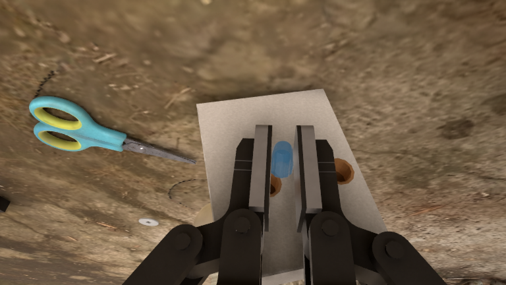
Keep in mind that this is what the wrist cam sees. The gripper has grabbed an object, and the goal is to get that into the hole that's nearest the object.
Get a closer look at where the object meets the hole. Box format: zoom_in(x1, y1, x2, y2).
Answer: zoom_in(240, 120, 340, 220)
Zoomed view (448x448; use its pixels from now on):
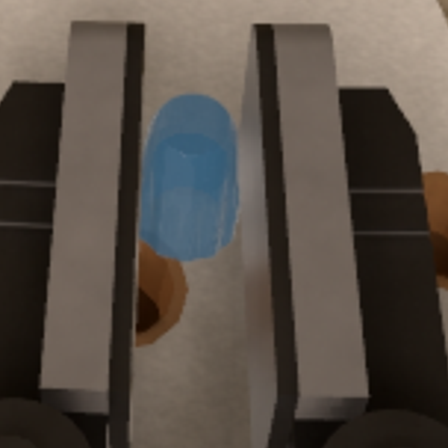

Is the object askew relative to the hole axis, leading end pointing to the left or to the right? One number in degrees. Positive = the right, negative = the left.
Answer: 5

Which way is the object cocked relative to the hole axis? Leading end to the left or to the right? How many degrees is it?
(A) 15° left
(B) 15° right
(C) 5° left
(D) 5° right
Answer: D

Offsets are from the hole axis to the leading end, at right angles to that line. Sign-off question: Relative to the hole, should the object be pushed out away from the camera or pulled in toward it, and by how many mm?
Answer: In toward the camera, 6 mm

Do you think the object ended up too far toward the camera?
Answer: No

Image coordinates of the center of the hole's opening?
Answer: (117, 284)

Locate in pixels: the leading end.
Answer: (185, 217)

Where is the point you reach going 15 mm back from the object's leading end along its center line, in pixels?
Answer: (192, 135)

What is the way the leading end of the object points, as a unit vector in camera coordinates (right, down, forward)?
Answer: [0.03, 0.60, 0.80]

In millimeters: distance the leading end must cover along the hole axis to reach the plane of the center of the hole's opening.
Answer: 7 mm

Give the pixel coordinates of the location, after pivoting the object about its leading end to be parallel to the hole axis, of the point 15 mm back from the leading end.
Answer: (204, 141)

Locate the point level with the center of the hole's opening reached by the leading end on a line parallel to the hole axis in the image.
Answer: (177, 248)
